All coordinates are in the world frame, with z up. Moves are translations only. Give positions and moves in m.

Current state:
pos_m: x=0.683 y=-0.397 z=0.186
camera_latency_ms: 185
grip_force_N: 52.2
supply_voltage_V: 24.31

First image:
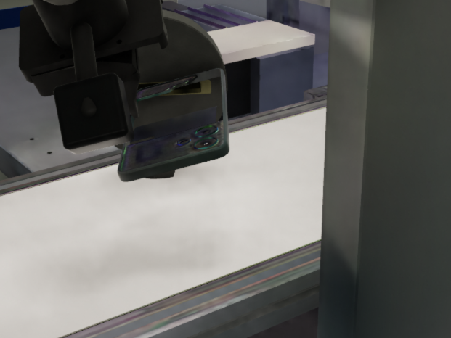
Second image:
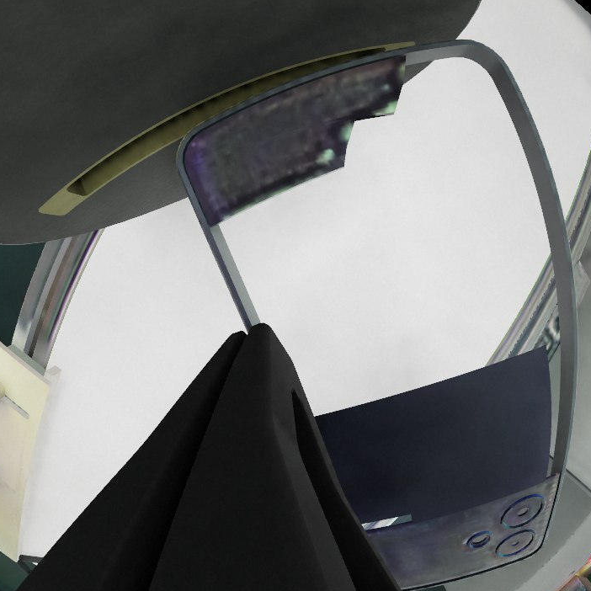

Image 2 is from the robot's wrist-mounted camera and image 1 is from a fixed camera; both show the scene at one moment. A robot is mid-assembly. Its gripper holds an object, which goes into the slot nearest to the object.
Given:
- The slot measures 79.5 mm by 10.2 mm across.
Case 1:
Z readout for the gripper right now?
0.186 m
